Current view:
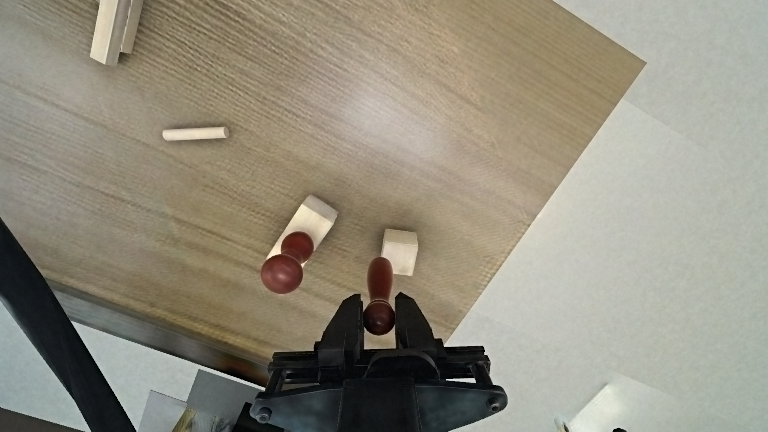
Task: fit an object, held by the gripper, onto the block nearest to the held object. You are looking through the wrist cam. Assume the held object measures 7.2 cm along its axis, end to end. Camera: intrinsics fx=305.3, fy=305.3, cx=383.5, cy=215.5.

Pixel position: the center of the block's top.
(398, 259)
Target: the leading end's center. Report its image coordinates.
(380, 267)
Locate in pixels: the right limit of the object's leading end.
(392, 266)
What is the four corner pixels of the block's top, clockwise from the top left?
(384, 241), (418, 246), (412, 276), (379, 272)
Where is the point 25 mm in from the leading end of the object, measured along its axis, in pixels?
(379, 283)
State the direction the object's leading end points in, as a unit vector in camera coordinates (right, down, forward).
[0.00, -0.29, 0.96]
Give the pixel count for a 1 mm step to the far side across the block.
1.1
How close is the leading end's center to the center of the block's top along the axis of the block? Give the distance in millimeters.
23.3 mm
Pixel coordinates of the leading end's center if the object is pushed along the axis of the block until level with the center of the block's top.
(380, 253)
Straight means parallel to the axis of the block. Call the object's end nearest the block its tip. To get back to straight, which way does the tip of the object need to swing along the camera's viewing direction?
Toward the camera
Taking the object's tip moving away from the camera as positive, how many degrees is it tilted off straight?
3°
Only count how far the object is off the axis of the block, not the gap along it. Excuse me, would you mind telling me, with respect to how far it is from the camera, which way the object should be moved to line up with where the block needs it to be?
Farther from the camera
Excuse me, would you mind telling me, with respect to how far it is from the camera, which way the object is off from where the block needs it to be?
Too near the camera
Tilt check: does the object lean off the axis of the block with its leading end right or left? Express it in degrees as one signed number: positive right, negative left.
0
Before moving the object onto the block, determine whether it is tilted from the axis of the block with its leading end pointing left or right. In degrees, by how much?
0°
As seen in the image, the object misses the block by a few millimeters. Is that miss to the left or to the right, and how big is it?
To the left, 15.1 mm
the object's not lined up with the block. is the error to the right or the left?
to the left
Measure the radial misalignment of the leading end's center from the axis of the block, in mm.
16.6
